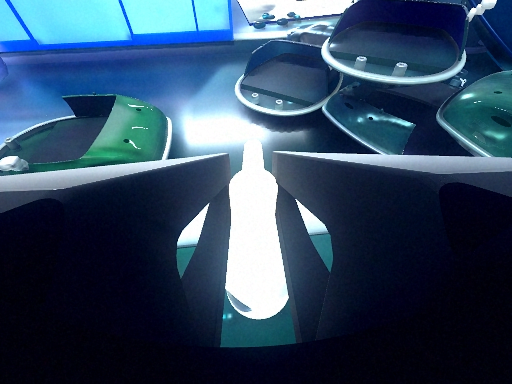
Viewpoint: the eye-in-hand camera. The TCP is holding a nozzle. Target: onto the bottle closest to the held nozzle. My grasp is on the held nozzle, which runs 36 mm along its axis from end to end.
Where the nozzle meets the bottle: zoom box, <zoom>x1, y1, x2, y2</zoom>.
<zoom>180, 120, 360, 300</zoom>
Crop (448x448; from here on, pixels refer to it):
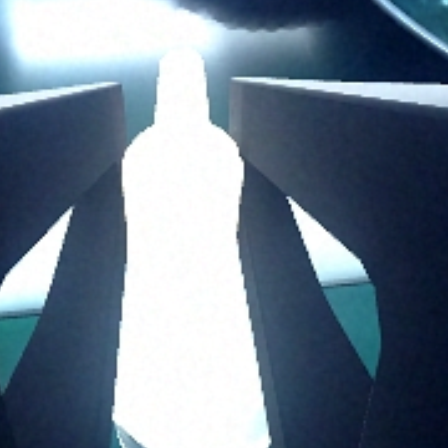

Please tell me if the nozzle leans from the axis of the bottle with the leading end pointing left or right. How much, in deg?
1 degree right

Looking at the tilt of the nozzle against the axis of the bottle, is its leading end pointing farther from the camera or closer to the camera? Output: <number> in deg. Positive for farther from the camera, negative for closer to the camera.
-1

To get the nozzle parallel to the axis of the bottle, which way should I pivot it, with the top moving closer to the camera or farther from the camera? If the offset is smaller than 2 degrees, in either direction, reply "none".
none

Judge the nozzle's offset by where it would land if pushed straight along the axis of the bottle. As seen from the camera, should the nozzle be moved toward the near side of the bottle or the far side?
far

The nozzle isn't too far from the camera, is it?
No, it isn't.

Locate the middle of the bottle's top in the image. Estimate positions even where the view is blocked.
(200, 295)

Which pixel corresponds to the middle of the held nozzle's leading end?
(183, 240)

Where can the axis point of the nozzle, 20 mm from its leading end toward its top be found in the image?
(178, 153)

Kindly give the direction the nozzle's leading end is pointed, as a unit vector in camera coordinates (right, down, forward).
[0.02, 0.64, 0.76]

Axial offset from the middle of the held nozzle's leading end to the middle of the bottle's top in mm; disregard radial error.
25.5 mm

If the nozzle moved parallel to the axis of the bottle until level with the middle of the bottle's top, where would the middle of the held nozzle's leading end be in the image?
(185, 313)

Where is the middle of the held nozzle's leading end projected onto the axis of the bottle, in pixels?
(201, 219)
